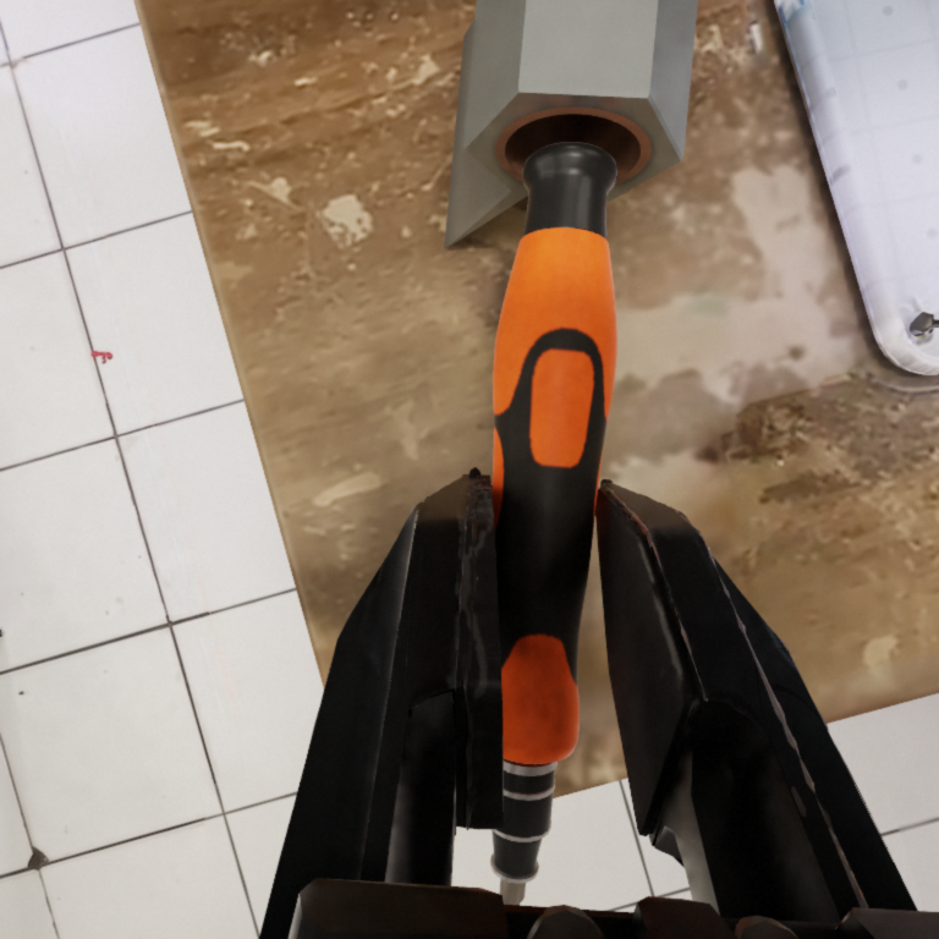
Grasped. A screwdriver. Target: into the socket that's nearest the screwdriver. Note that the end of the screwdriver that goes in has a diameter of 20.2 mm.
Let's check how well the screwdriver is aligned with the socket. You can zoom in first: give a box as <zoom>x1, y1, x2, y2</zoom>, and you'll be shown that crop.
<zoom>360, 40, 890, 570</zoom>
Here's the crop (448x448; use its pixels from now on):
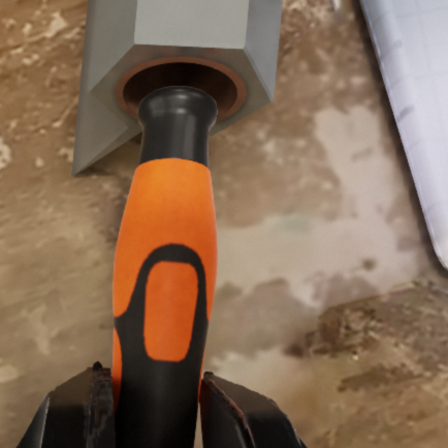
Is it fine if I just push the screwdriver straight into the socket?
Yes. It's lined up and straight, so guide it straight in.
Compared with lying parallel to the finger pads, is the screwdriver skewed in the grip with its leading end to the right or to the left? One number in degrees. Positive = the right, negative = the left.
2.5
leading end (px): (177,101)
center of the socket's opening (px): (179,97)
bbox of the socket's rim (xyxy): [122, 62, 237, 124]
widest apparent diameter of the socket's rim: 115 px
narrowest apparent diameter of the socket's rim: 62 px
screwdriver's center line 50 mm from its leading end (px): (158,353)
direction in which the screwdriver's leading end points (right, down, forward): [0.08, -1.00, -0.01]
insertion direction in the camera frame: [0.09, -1.00, 0.00]
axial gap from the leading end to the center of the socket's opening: 1.4 mm
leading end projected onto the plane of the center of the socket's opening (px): (178,94)
